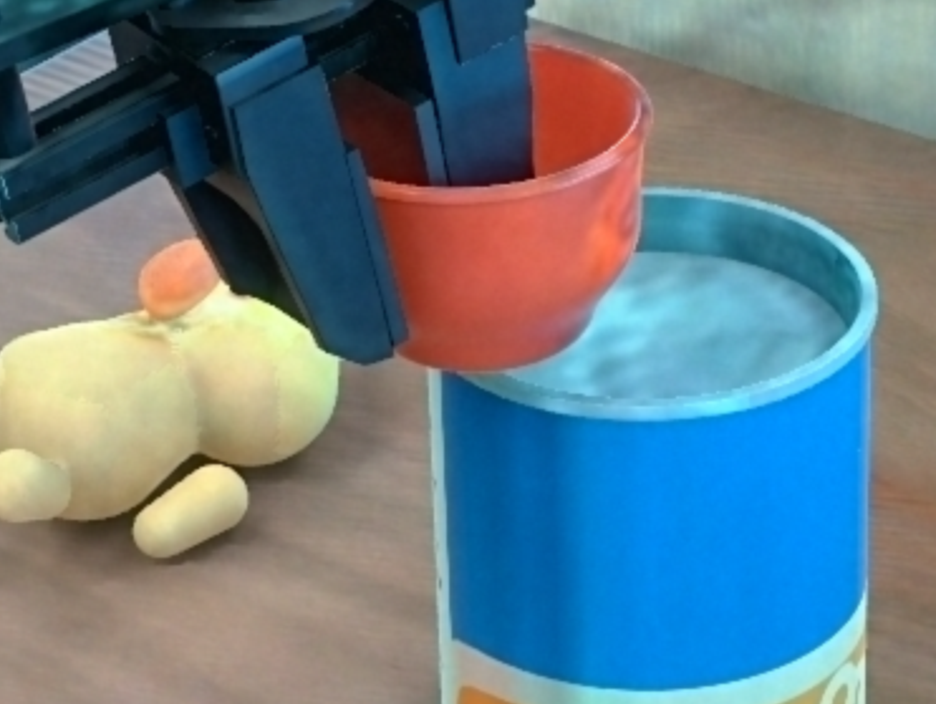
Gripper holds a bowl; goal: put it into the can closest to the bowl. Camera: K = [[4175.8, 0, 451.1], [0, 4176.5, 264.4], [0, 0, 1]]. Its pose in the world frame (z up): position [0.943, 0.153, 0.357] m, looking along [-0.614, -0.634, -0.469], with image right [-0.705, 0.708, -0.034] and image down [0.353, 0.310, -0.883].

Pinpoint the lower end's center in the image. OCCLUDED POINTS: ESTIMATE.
(483, 328)
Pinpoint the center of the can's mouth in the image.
(647, 290)
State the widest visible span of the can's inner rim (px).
427 px
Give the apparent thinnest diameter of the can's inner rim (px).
201 px
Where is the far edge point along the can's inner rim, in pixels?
(641, 193)
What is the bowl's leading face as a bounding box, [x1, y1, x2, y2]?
[376, 278, 590, 380]
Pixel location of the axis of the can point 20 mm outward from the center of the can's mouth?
(645, 162)
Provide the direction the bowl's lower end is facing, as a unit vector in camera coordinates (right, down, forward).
[0.06, 0.89, 0.46]
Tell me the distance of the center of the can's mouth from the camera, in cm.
58.4 cm
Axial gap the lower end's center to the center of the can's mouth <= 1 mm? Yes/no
No
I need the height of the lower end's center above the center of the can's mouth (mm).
9.0 mm
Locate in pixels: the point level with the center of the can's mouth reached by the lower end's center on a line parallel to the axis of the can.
(485, 387)
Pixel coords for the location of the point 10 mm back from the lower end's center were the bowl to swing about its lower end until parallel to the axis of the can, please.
(481, 262)
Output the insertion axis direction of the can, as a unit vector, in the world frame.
[0.00, 0.00, -1.00]
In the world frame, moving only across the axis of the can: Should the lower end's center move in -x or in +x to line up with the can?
-x
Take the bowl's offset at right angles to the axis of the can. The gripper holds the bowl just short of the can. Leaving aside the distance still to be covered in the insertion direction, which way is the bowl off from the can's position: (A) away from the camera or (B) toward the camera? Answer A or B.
B
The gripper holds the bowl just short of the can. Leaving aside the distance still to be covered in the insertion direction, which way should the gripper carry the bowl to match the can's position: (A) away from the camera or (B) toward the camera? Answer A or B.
A
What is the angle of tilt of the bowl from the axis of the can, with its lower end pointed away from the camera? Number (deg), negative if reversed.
-1
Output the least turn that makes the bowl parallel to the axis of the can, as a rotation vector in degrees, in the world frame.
[-1, 0, 0]
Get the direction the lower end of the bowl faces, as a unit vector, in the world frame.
[-0.01, 0.02, -1.00]
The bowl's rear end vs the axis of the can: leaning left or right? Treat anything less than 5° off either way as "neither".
neither
